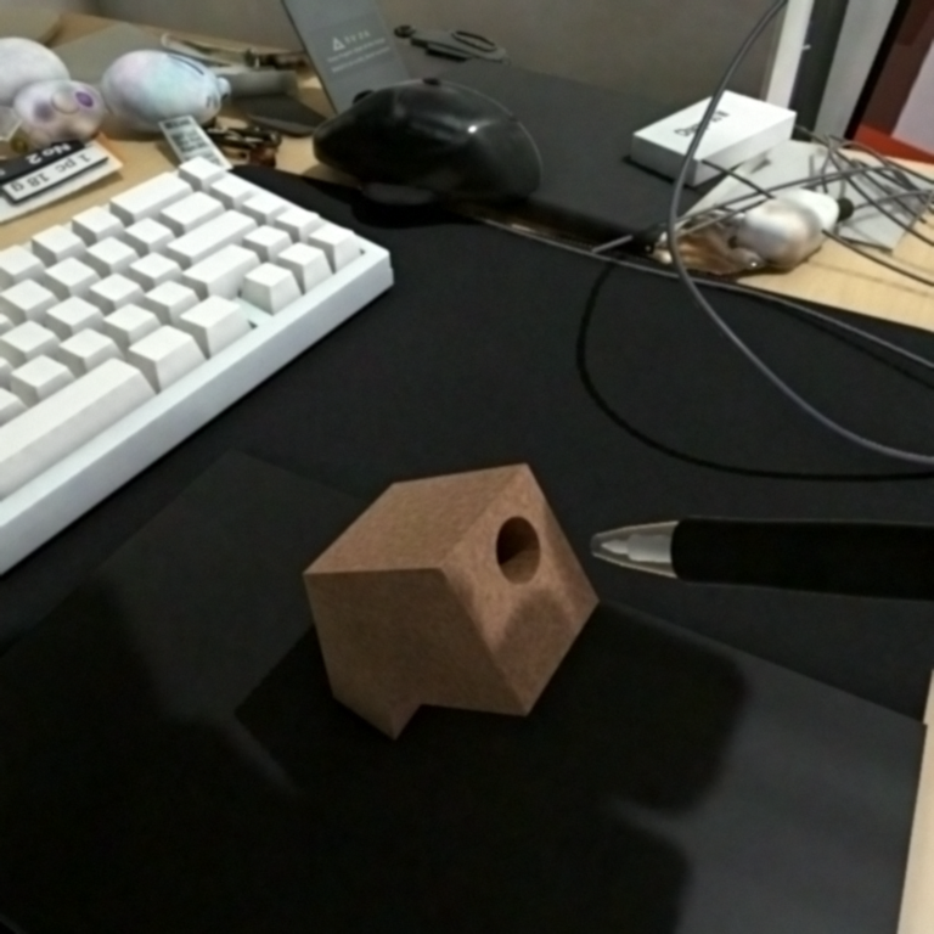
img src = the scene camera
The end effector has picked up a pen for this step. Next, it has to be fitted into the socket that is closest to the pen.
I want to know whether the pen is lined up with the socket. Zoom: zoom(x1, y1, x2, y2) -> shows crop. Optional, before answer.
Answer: zoom(380, 360, 760, 740)
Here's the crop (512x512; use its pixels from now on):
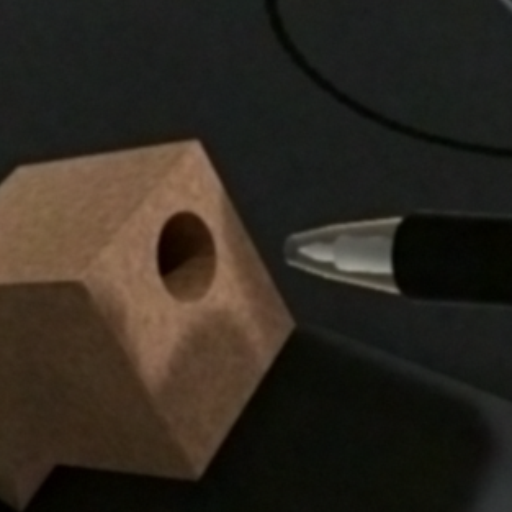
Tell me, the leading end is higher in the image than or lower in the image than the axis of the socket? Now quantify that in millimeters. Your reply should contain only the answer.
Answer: Higher, 0.2 mm
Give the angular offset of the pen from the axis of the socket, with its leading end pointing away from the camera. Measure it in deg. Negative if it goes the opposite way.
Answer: -4
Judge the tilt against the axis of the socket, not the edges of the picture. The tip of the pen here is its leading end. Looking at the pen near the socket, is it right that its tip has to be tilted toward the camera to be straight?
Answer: No
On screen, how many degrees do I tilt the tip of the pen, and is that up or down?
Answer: 6°, down
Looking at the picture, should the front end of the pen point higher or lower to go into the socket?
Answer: lower
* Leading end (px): (290, 249)
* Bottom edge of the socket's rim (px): (190, 304)
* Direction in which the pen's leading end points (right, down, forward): [-0.77, 0.01, 0.64]
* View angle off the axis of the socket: 50 degrees
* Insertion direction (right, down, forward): [-0.72, 0.11, 0.68]
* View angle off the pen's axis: 59 degrees
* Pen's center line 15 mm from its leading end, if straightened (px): (390, 243)
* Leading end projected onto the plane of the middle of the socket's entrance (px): (186, 256)
